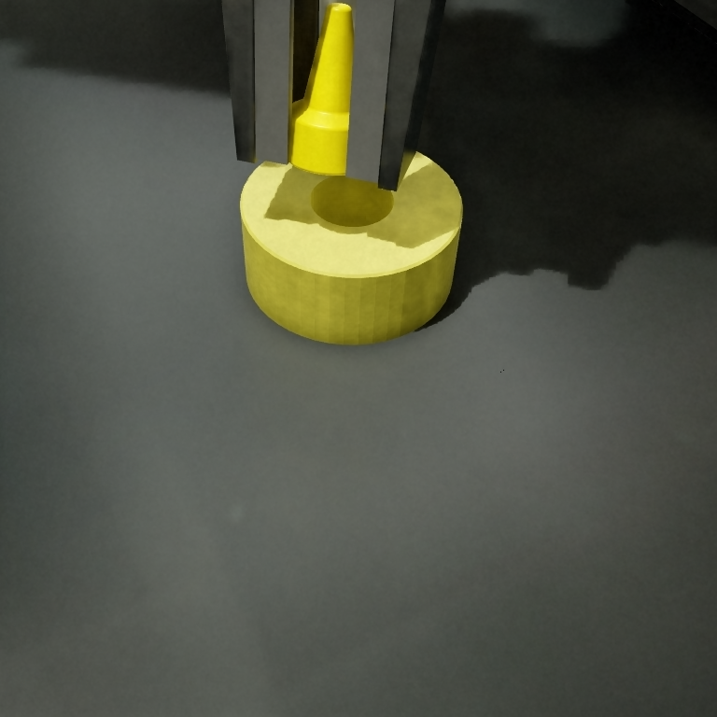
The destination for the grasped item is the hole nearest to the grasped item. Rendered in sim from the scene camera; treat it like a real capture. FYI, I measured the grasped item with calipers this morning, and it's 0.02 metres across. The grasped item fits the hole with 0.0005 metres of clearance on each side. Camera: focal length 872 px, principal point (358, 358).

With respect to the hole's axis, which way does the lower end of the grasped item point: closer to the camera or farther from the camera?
closer

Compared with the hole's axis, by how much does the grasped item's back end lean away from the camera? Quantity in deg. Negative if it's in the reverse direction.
14

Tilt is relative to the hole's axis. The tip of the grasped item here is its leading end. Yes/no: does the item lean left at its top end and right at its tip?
no

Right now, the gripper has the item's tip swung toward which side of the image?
Left

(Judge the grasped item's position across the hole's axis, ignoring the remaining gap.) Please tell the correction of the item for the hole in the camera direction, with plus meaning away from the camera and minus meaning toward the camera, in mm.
+6.6 mm
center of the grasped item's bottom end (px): (327, 159)
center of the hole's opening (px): (351, 199)
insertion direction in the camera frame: [-0.03, 0.66, 0.75]

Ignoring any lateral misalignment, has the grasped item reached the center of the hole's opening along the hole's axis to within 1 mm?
no
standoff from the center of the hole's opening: 16.6 mm
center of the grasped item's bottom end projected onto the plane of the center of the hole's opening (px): (327, 215)
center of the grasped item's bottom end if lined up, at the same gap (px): (353, 143)
